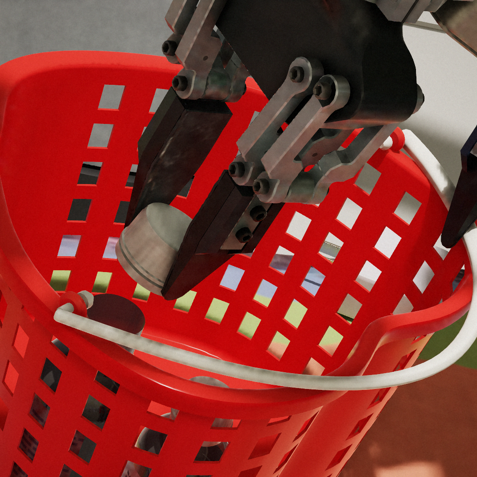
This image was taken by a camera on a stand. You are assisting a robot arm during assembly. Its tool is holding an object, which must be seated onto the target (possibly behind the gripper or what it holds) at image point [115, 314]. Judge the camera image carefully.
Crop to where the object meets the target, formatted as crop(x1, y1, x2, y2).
crop(40, 220, 200, 380)
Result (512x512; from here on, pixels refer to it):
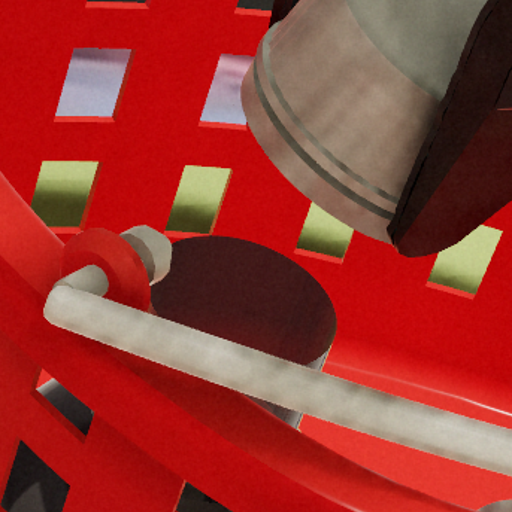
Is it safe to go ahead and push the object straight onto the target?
Not yet. Swing the object's top 16° to the left and 7° nearer to the camera, pivoting on its leading end. Move the object 0.50 cm to the left and 0.70 cm nearer to the camera. Then guide it straight on.
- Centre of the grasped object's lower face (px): (348, 154)
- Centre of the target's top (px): (241, 301)
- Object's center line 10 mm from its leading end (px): (400, 91)
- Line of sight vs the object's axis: 62°
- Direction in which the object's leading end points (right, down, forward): [-0.58, 0.69, 0.43]
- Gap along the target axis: 1.87 cm
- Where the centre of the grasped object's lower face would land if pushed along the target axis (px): (298, 281)
